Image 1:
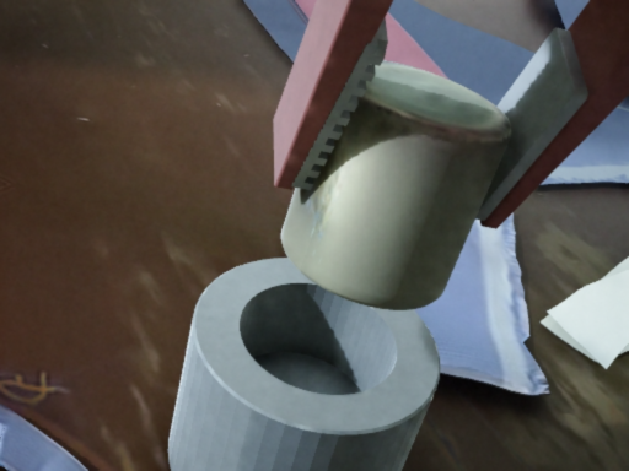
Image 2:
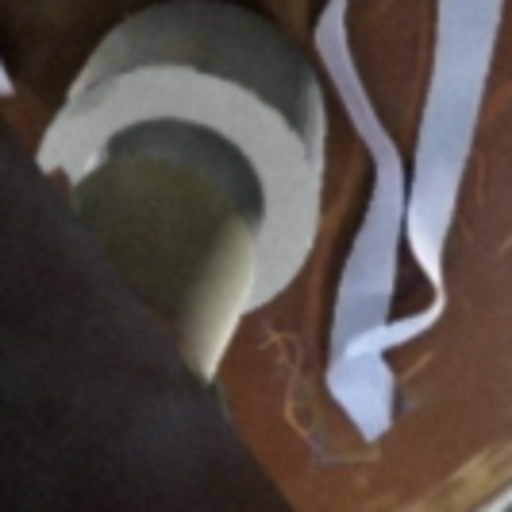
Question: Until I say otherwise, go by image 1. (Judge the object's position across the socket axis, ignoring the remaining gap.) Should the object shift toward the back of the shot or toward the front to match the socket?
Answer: Toward the back
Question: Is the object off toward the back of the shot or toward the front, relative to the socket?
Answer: Toward the front
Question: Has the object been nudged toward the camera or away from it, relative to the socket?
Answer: Toward it
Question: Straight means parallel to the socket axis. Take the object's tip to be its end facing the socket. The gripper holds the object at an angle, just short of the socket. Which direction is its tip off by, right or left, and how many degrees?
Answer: Left, 3 degrees
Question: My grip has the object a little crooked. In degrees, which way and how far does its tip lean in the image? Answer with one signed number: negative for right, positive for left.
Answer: 3°
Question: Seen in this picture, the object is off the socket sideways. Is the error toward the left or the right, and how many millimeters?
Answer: Toward the right, 4.3 mm
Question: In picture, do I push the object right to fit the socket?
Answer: No
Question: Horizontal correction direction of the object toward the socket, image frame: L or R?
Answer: L
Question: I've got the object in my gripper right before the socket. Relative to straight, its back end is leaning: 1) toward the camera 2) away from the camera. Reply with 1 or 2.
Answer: 2
